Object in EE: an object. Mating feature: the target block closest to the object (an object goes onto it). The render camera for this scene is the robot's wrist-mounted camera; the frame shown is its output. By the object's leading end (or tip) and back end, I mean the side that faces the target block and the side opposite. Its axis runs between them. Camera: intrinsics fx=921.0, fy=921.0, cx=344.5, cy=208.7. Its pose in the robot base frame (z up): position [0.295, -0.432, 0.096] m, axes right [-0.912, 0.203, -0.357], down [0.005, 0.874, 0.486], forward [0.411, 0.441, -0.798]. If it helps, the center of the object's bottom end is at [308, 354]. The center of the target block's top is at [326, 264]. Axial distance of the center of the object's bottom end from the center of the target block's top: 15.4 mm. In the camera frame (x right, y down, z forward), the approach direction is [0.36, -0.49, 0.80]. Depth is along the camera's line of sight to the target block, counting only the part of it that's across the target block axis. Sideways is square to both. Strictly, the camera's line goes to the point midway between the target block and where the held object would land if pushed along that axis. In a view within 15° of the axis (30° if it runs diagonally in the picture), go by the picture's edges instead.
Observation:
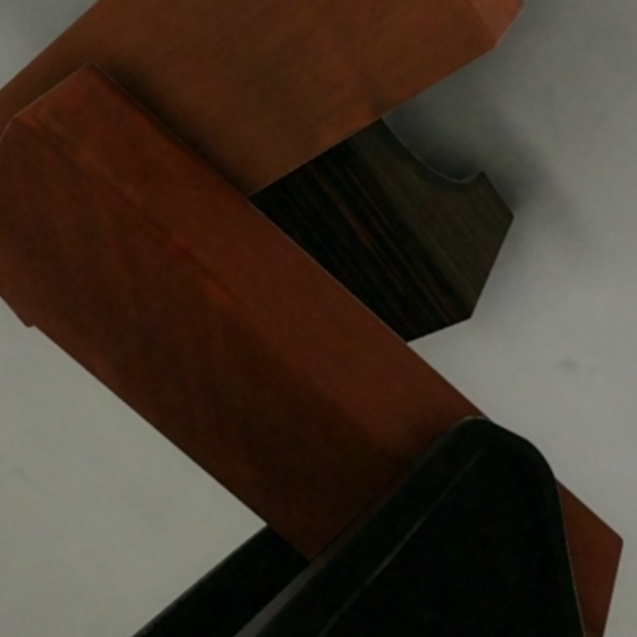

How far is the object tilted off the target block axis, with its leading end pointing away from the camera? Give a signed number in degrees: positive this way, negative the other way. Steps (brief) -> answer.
Leading end at [308, 354]
10 mm back along its center line: [274, 409]
If it were straight, that would be at [277, 404]
The difference has a component of 5.4 px further from the camera
At about 5.41 px/mm, that's 5.4 / 5.41 = 1.0 mm
Its back end leans asin(1.0 / 10) = 6° that way, so its leading end points nearer to the camera
Answer: -6
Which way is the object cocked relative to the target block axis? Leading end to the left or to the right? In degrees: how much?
0 degrees
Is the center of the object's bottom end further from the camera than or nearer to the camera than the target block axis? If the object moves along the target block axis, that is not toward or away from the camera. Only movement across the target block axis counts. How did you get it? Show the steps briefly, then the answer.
Leading end at [308, 354], target block at [326, 264]
Gap along the axis ≈ 15.4 mm
Pushed straight on, it lands at [350, 289]
Its miss has a component of 8.4 px further from the camera
Scale that way ≈ 5.26 px/mm
Offset = 8.4 / 5.26 = 1.6 mm
Answer: Further
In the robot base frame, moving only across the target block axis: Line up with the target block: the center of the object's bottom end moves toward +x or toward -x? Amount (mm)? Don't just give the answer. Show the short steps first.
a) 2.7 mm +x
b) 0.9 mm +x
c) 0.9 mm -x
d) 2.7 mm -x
Move to the right ≈ -4.9 mm, along [-0.77, 0.64, 0.00]
Move further from the camera ≈ -1.6 mm, along [0.64, 0.77, 0.00]
x: -4.9 × -0.77 + -1.6 × 0.64 = 2.7 mm
Answer: a
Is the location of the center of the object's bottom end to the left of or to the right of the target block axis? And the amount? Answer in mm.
Right, 4.9 mm
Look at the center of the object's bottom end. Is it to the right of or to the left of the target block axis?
Right
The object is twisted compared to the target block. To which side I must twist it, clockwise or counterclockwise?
Clockwise
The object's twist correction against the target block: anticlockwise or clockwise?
The twist correction is clockwise.
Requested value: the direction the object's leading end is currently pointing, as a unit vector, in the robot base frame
[-0.06, -0.08, -1.00]
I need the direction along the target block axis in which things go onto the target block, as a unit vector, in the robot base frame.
[0.00, 0.00, -1.00]
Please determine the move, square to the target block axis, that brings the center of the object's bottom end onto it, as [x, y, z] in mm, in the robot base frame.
[2.8, -4.4, 0.0]
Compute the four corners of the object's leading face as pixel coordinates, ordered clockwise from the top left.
[92, 56], [628, 538], [478, 589], [15, 185]
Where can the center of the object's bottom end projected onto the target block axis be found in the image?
[282, 326]
